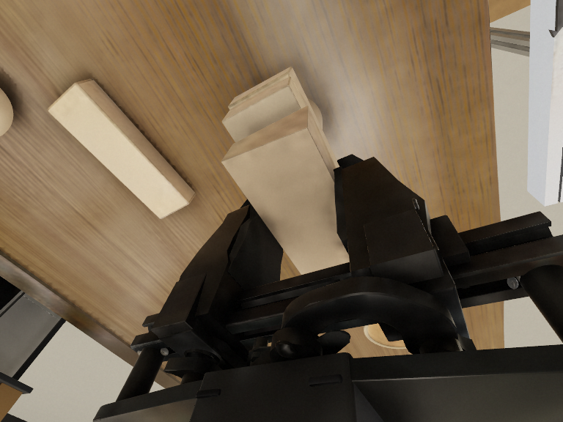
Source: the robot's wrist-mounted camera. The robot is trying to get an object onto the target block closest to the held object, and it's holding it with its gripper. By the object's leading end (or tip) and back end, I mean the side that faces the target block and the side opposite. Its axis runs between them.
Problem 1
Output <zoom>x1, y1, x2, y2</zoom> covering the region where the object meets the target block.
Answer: <zoom>240, 20, 510, 290</zoom>
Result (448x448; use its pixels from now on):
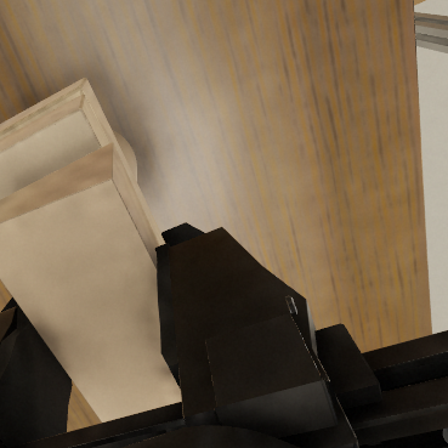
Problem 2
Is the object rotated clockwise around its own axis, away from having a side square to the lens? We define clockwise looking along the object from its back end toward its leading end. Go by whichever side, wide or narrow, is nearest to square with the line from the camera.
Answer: no
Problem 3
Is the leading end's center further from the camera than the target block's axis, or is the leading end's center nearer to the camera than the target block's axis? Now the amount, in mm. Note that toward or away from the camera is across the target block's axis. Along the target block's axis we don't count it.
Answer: further, 2.2 mm
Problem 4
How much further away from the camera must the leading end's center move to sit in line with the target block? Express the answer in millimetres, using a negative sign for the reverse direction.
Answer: -2.2
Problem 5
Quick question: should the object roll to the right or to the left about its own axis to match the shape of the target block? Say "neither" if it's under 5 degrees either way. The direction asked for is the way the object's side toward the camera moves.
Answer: neither
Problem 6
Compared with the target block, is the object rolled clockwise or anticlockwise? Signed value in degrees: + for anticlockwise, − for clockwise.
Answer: -1.0
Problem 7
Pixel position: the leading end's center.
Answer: (113, 292)
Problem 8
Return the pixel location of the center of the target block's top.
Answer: (85, 248)
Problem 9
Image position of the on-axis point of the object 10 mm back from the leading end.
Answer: (111, 318)
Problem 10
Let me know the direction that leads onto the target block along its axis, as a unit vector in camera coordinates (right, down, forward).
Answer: [0.11, -0.59, 0.80]
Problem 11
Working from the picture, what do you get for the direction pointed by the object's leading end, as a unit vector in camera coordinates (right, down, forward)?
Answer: [0.11, -0.58, 0.81]
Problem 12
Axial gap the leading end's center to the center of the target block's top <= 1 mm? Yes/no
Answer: no
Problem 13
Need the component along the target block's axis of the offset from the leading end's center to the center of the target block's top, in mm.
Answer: 15.6 mm
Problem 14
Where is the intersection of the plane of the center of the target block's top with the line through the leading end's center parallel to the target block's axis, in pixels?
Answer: (115, 259)
